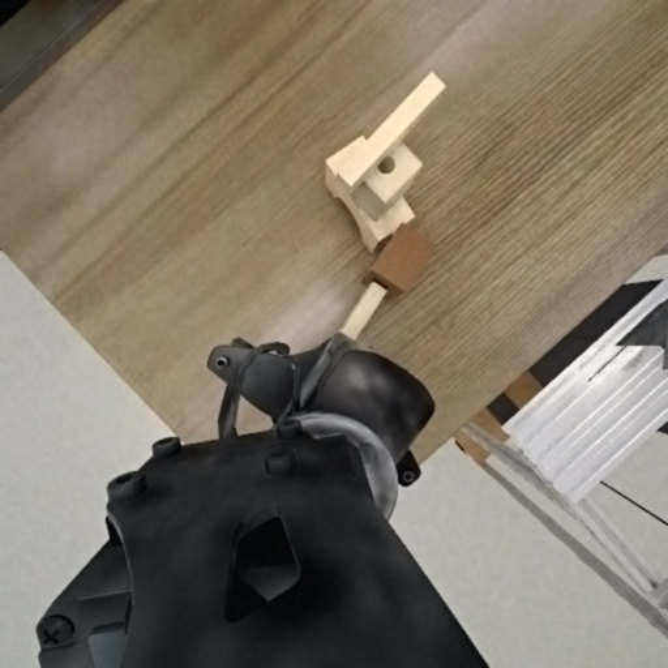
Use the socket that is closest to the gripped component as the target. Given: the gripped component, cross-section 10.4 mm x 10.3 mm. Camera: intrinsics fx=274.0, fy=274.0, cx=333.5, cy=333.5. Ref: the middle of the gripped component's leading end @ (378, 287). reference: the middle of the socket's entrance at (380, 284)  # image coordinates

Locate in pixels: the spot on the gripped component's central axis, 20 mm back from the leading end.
(361, 313)
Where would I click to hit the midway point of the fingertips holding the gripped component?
(317, 378)
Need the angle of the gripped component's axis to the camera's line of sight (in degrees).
76 degrees
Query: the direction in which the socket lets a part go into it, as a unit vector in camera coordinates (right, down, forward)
[0.54, -0.84, -0.02]
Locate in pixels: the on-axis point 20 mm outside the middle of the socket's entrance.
(363, 309)
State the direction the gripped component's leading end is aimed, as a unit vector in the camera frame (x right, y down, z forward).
[0.55, -0.84, 0.01]
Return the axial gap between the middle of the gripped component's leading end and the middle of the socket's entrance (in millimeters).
3.1 mm
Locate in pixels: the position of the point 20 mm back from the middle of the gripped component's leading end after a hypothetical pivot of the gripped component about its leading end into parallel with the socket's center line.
(361, 313)
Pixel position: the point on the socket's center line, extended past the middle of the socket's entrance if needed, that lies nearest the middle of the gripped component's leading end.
(377, 288)
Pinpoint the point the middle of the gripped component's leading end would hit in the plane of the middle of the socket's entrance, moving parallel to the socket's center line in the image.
(381, 283)
